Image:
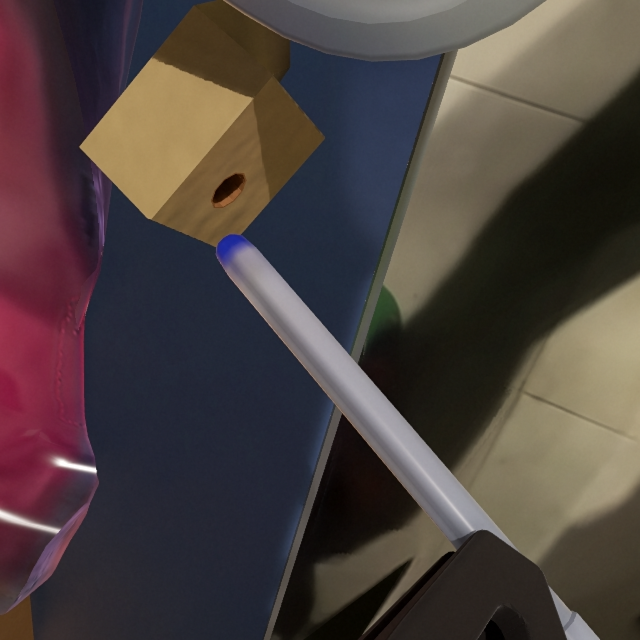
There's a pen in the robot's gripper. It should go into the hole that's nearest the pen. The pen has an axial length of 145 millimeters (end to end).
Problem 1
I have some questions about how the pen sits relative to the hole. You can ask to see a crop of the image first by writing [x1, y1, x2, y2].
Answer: [100, 110, 330, 340]
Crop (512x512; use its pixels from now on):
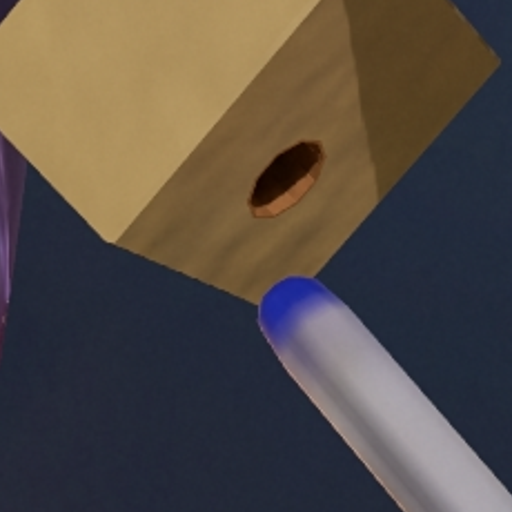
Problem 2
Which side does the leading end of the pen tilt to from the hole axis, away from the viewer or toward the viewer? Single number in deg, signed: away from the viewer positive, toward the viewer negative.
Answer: 0
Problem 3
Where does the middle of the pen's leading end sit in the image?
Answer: (280, 295)
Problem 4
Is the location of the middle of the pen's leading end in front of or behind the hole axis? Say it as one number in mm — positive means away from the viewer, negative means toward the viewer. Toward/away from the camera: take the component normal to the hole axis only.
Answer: -0.5
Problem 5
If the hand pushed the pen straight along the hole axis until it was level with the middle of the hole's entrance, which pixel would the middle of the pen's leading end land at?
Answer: (225, 239)
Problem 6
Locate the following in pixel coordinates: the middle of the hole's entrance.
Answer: (287, 179)
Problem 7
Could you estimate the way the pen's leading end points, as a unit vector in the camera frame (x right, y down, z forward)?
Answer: [-0.63, -0.73, 0.27]
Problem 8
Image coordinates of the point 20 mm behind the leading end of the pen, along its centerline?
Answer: (401, 437)
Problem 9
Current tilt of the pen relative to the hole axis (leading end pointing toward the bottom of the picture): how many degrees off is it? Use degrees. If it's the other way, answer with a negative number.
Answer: -4
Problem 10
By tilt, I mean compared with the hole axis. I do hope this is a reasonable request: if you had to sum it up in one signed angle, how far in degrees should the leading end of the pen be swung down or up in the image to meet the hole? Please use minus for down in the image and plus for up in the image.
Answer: -4°
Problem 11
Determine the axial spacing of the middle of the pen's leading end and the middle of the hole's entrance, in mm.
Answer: 9.0 mm
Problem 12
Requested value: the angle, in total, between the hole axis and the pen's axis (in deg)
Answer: 4°
